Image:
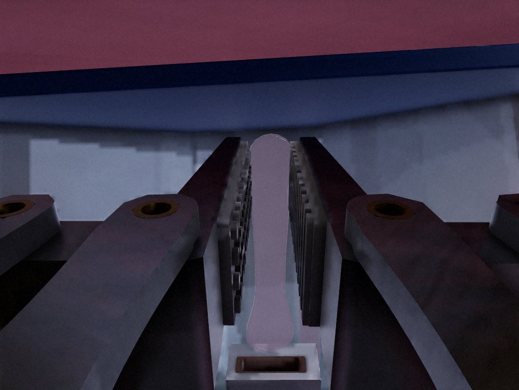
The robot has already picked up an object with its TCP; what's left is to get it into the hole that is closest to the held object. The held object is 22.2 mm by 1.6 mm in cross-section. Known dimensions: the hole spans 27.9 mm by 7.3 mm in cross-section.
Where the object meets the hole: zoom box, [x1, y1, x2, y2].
[150, 150, 390, 390]
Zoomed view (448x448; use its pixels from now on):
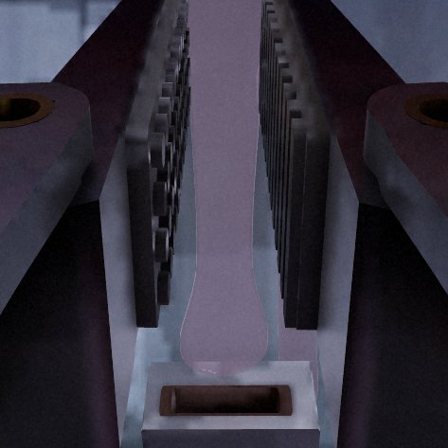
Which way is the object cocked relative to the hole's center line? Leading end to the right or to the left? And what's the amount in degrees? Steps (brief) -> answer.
Leading end at (223, 374)
50 mm back along its center line: (224, 260)
If it were straight, that would be at (217, 227)
The difference has a component of 5.0 px to the right
At about 4.43 px/mm, that's 5.0 / 4.43 = 1.1 mm
Its tail end leans asin(1.1 / 50) = 1° that way, so its leading end points to the left
Answer: 1° left
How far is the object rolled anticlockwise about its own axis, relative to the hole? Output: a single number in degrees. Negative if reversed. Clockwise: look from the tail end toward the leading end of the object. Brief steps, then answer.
Across its leading end, its midline runs from (206, 375) to (241, 372)
Matched to the hole, that would run from (206, 373) to (241, 374)
So it's rolled about 4° anticlockwise
Answer: +4
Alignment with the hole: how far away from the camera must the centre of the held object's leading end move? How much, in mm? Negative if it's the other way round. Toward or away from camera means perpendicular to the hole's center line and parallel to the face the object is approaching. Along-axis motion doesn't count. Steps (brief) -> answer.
Leading end at (223, 374), hole at (225, 400)
Gap along the axis ≈ 0.6 mm
Pushed straight in, it lands at (223, 375)
Its miss has a component of 24.8 px further from the camera
Scale that way ≈ 3.32 px/mm
Offset = 24.8 / 3.32 = 7.5 mm
Answer: -7.5
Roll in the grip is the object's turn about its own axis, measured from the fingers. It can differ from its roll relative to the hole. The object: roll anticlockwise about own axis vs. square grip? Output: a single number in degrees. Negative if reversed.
+4
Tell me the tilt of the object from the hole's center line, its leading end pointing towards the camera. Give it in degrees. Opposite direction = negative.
-12
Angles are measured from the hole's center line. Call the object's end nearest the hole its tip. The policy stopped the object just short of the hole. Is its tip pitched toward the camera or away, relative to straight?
Its tip is pitched away from the camera.
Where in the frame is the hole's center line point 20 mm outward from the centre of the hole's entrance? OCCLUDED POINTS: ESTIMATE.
(223, 345)
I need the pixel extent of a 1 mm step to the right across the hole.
3.9
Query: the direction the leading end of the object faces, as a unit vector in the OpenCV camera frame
[0.02, 0.77, 0.63]
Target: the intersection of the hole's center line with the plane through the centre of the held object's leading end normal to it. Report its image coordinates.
(225, 398)
